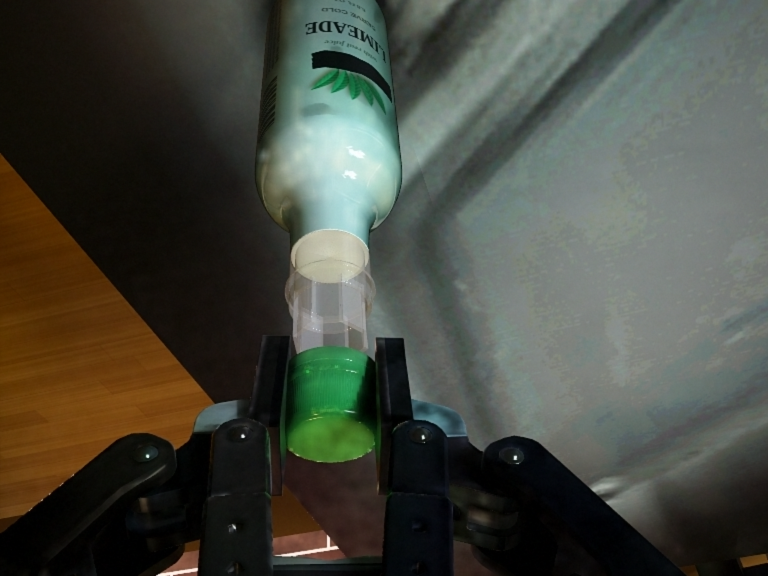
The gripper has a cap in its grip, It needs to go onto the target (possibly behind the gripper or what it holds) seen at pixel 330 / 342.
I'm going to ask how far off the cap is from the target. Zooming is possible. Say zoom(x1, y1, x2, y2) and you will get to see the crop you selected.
zoom(200, 290, 420, 510)
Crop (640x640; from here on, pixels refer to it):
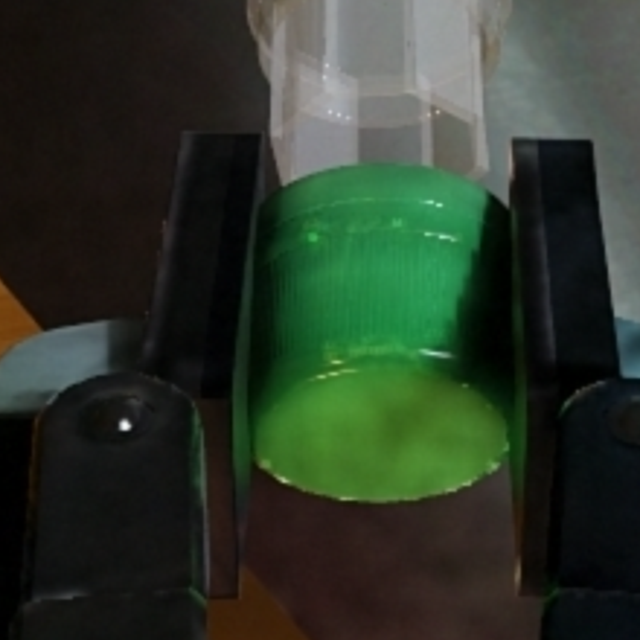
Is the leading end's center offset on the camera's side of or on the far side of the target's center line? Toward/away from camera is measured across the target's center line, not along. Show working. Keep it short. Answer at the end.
Leading end at [382, 244], target at [380, 152]
Gap along the axis ≈ 8.8 mm
Pushed straight on, it lands at [381, 165]
Its miss has a component of 13.0 px away from the camera
Scale that way ≈ 6.58 px/mm
Offset = 13.0 / 6.58 = 2.0 mm
So: far side
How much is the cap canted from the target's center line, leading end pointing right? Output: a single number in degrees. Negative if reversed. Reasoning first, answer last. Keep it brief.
Leading end at [382, 244]
10 mm back along its center line: [382, 339]
If it were straight, that would be at [383, 338]
The difference has a component of 1.1 px left
At about 11.53 px/mm, that's 1.1 / 11.53 = 0.1 mm
Its rear end leans asin(0.1 / 10) = 1° that way, so its leading end points right
So: 1
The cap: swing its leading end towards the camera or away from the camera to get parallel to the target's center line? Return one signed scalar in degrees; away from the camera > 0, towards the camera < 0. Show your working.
If it were straight, the cap would be seen about 55° from end-on
It's seen about 55° from end-on
Its rear end leans 55 - 55 = 0°
So: 0
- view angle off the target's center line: 53°
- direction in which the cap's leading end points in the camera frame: [-0.05, -0.75, 0.66]
